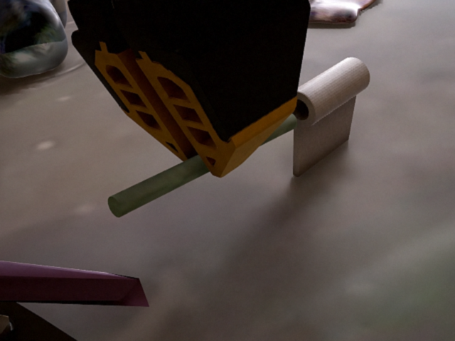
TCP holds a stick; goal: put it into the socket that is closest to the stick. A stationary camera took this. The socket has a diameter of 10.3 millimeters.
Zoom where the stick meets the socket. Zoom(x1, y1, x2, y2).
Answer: zoom(260, 50, 360, 150)
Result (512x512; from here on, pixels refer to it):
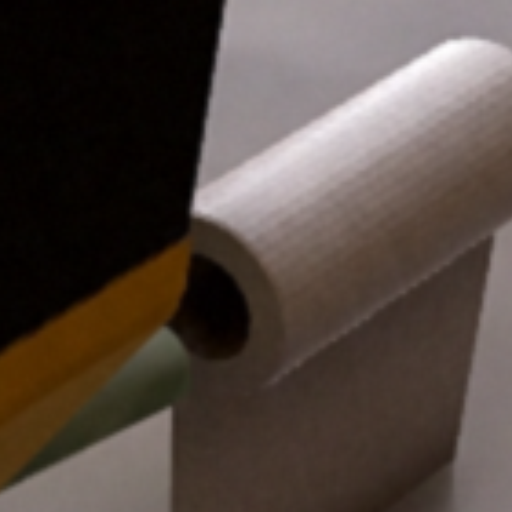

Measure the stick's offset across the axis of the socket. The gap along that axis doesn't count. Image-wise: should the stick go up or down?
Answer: Up

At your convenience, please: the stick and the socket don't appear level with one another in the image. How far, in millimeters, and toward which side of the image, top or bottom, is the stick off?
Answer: Toward the bottom, 2 mm

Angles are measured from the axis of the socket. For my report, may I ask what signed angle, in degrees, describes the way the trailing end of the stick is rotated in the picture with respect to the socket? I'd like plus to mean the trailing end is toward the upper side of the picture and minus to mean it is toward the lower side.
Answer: +5°

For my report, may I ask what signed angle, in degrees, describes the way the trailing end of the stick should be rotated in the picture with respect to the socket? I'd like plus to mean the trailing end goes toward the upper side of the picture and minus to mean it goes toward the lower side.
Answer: -5°
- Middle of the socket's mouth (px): (202, 307)
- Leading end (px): (154, 363)
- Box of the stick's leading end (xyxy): [118, 320, 191, 406]
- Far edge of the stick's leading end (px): (126, 381)
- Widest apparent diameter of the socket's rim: 118 px
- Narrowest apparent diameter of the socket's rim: 82 px
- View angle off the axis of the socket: 46°
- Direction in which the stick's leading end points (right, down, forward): [0.69, -0.36, 0.62]
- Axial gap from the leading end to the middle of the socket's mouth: 8 mm
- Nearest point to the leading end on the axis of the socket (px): (146, 343)
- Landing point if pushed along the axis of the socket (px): (210, 327)
